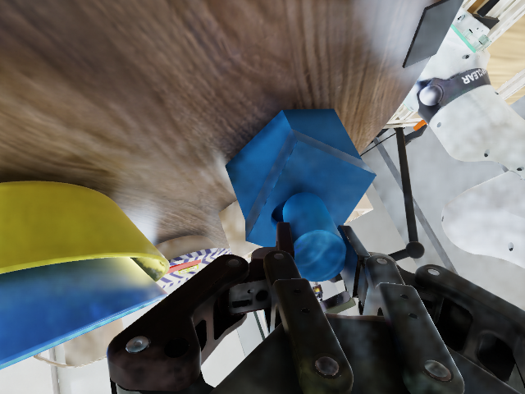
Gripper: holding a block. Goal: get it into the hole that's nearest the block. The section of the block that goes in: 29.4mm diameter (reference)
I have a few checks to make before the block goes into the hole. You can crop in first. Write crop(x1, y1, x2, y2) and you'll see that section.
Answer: crop(240, 150, 390, 300)
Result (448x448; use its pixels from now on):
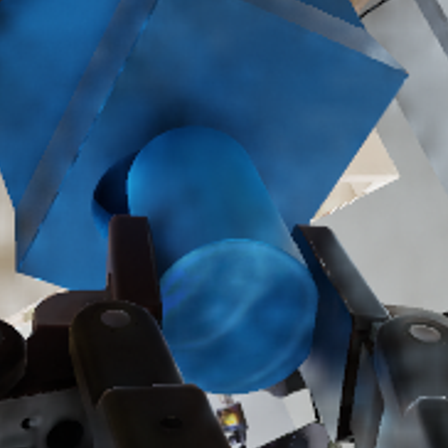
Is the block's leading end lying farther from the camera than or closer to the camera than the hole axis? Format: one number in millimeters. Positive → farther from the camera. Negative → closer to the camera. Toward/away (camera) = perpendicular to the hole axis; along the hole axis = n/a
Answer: -5.6
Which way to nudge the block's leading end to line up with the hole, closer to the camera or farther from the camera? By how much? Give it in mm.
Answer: Farther, 5.6 mm
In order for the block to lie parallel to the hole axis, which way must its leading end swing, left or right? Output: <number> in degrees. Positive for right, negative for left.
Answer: -1.1
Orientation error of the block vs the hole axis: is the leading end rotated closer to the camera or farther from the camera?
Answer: Farther
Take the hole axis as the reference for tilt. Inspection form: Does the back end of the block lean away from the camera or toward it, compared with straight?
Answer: The back end leans 9.4° toward the camera.
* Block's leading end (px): (191, 186)
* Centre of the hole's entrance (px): (156, 204)
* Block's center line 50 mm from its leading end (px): (224, 291)
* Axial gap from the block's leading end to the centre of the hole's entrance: 5.4 mm
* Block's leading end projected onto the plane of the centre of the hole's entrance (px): (187, 174)
